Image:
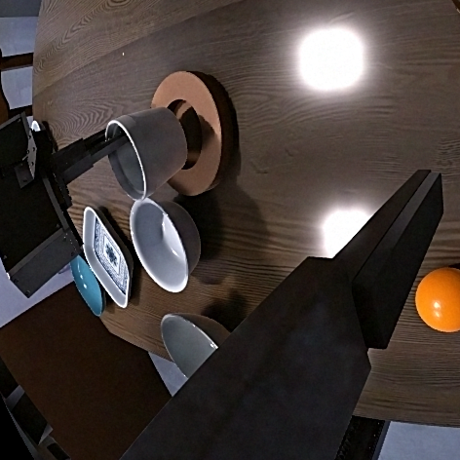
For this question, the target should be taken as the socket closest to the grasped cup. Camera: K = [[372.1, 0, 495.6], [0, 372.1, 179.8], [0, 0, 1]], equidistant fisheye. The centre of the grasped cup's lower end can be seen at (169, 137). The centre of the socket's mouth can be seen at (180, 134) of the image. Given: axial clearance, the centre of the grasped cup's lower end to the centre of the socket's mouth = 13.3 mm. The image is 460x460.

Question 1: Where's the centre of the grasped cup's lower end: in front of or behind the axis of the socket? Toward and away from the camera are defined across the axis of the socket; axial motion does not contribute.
behind
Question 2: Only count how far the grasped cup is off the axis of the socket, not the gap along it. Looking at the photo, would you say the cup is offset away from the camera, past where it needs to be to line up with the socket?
Yes
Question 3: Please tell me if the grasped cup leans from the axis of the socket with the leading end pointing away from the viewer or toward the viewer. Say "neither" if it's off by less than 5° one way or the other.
toward
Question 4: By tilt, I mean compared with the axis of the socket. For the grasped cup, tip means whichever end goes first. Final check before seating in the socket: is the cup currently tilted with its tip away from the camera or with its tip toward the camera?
It is tilted with its tip 7° toward the camera.
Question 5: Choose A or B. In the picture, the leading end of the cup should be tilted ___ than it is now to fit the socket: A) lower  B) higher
A
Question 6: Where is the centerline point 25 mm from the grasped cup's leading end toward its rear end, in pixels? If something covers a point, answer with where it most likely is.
(152, 146)
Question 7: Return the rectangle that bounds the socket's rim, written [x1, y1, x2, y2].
[161, 99, 202, 169]
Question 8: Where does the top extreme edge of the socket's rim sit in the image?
(176, 99)
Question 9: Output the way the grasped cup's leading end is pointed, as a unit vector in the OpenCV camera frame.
[0.14, -0.43, 0.89]
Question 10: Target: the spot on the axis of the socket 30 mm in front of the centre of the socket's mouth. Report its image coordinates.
(160, 139)
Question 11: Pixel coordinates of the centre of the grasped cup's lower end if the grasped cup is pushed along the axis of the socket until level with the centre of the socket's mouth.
(178, 135)
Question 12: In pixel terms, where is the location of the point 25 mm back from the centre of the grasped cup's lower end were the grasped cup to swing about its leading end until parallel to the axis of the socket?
(153, 141)
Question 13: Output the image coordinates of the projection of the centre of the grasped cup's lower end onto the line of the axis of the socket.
(172, 136)
